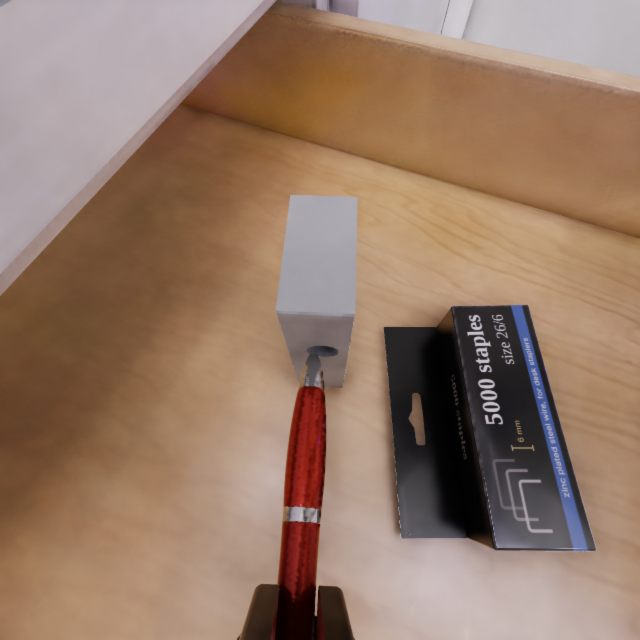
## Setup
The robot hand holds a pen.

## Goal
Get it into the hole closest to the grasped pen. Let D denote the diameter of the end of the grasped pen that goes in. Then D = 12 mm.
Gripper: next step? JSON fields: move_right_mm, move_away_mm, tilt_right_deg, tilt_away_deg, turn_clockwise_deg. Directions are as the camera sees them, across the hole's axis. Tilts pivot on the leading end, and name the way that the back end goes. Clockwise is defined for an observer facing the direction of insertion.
{"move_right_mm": 3.3, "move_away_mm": 3.4, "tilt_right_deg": 0, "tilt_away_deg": 9, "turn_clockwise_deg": 0}
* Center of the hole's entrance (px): (322, 351)
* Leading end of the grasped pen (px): (314, 354)
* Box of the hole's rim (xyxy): [306, 345, 338, 356]
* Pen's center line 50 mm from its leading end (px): (303, 498)
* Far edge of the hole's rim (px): (322, 356)
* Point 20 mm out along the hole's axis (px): (319, 401)
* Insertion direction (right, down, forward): [0.06, -0.91, 0.41]
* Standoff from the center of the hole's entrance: 3 mm
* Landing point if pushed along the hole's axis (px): (314, 348)
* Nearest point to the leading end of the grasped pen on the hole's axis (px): (322, 357)
